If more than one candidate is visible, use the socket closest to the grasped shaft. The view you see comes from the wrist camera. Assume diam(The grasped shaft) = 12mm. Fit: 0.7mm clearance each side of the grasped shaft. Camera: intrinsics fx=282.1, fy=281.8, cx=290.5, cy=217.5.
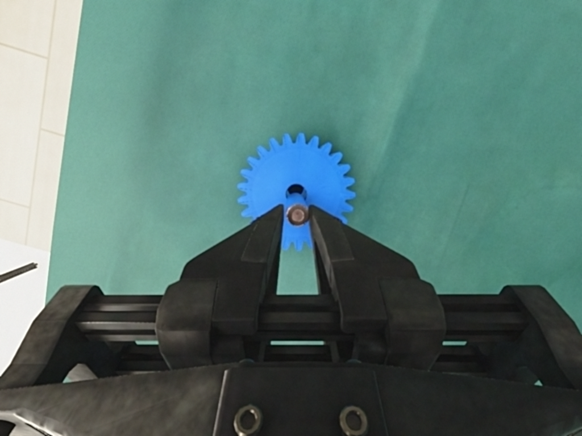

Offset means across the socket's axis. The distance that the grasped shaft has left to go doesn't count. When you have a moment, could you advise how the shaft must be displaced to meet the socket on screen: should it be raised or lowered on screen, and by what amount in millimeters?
Raised, 4.7 mm
